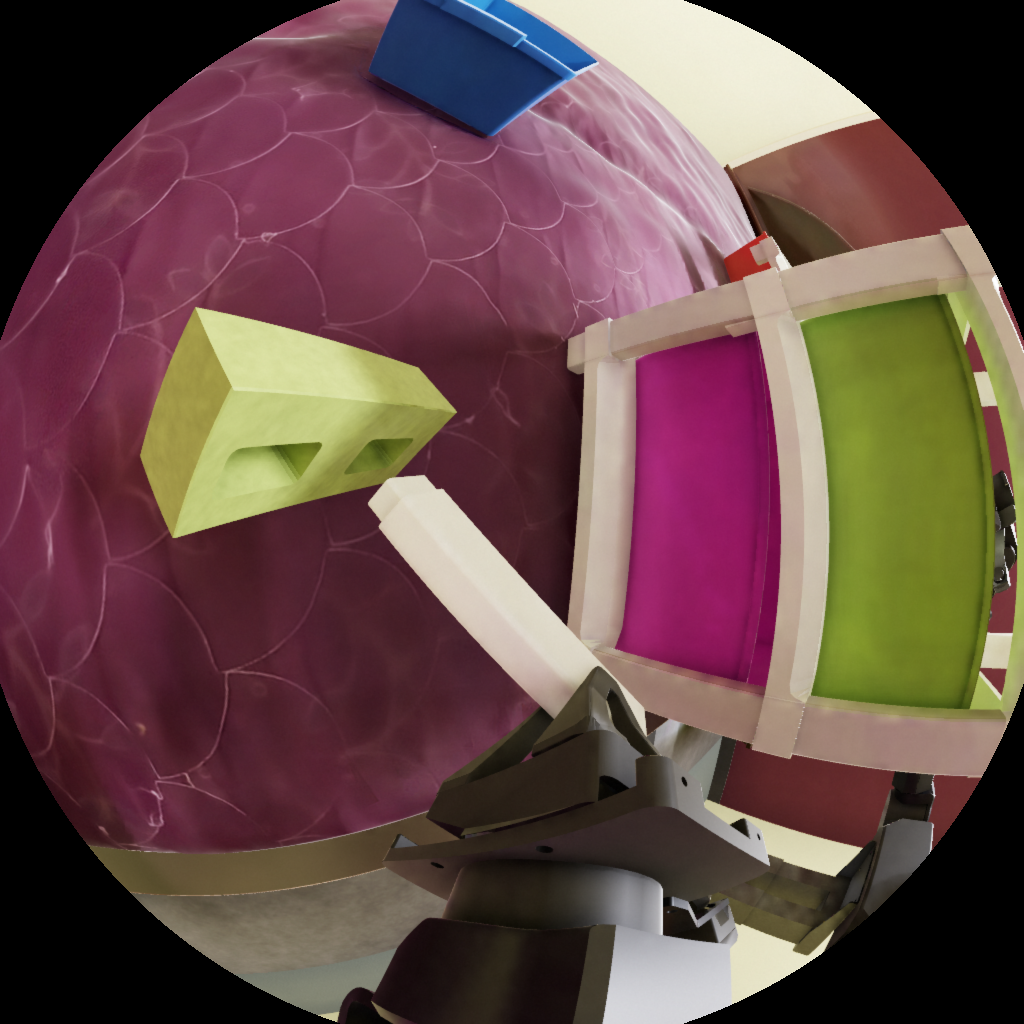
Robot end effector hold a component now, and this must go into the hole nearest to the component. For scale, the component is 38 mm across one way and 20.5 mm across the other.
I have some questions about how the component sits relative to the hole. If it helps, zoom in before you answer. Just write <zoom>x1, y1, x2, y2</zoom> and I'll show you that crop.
<zoom>270, 300, 660, 690</zoom>
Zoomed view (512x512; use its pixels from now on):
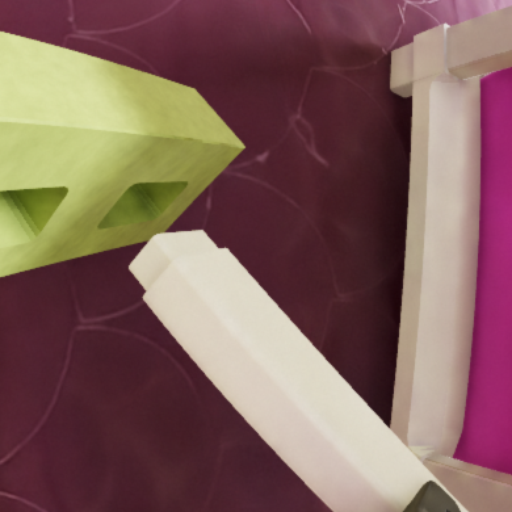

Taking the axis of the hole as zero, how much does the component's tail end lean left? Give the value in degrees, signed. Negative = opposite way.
-1.1

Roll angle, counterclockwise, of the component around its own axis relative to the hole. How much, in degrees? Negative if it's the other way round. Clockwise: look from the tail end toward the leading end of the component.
-2.1

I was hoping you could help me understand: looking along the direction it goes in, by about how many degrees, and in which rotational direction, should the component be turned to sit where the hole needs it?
2.1° counterclockwise

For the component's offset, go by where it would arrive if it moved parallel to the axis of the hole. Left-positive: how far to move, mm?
-3.4 mm

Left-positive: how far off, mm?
3.4 mm

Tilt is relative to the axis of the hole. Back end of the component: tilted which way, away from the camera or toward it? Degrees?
Toward the camera, 4.1°

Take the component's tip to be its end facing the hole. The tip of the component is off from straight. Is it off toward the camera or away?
away
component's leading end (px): [167, 248]
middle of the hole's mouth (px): [145, 203]
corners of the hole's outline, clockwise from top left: [131, 183], [191, 181], [156, 219], [93, 230]
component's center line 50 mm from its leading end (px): [262, 359]
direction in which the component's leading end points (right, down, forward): [-0.67, -0.74, 0.07]
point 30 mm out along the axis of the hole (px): [196, 268]

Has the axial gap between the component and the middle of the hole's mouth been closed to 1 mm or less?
no
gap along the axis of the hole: 18.0 mm
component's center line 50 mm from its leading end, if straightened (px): [260, 360]
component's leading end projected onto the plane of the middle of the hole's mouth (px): [137, 209]
